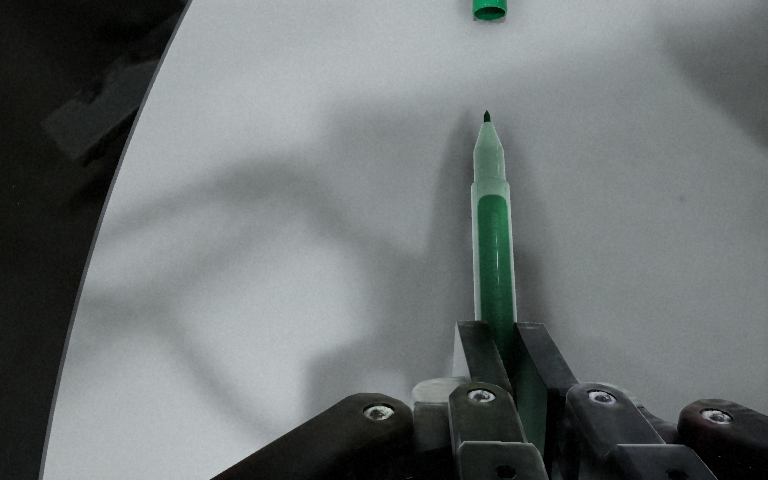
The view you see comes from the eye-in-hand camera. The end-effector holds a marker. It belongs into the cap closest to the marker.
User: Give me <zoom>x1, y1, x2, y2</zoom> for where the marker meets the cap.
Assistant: <zoom>370, 0, 660, 290</zoom>
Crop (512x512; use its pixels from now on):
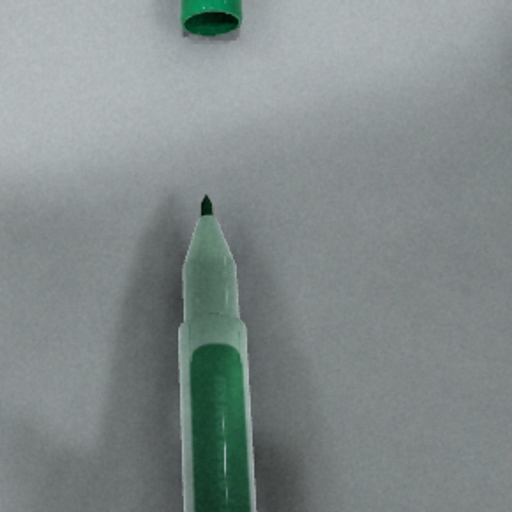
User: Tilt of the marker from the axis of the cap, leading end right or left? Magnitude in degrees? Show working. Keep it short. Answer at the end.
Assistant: Leading end at (205, 193)
50 mm back along its center line: (218, 481)
If it were straight, that would be at (206, 502)
The difference has a component of 11.9 px right
At about 6.67 px/mm, that's 11.9 / 6.67 = 1.8 mm
Its rear end leans asin(1.8 / 50) = 2° that way, so its leading end points left
So: Left, 2°
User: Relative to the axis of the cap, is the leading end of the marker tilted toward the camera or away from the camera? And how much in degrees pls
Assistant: Away, 18°
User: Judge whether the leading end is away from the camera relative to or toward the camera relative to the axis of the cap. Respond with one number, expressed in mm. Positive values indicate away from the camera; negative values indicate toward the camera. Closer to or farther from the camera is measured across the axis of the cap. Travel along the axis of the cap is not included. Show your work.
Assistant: Leading end at (205, 193), cap at (211, 23)
Gap along the axis ≈ 29.7 mm
Pushed straight in, it lands at (205, 17)
Its miss has a component of 6.5 px toward the camera
Scale that way ≈ 2.57 px/mm
Offset = 6.5 / 2.57 = 2.5 mm
So: -2.5
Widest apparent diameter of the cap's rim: 54 px
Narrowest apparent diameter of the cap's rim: 23 px
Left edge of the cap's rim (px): (183, 25)
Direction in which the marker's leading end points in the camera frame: [0.02, -0.91, 0.41]
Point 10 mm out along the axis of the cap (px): (211, 81)
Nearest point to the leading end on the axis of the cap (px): (211, 197)
